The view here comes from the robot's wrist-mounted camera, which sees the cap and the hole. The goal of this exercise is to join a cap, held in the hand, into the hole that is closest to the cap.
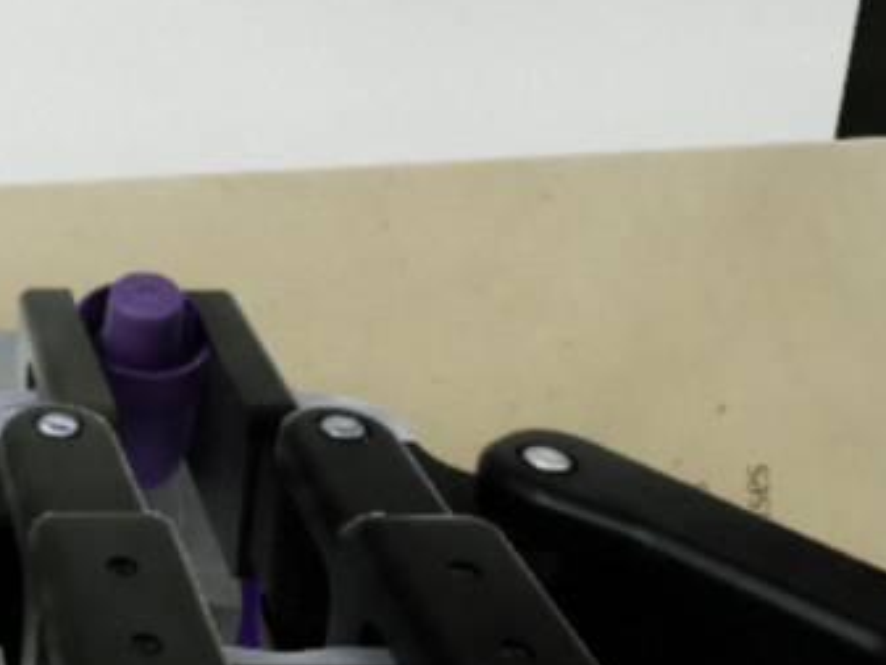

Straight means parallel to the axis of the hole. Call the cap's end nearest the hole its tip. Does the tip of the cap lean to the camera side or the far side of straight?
It leans to the far side, by 4.7°.
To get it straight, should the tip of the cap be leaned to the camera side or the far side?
Lean it 4.7° to the camera side.
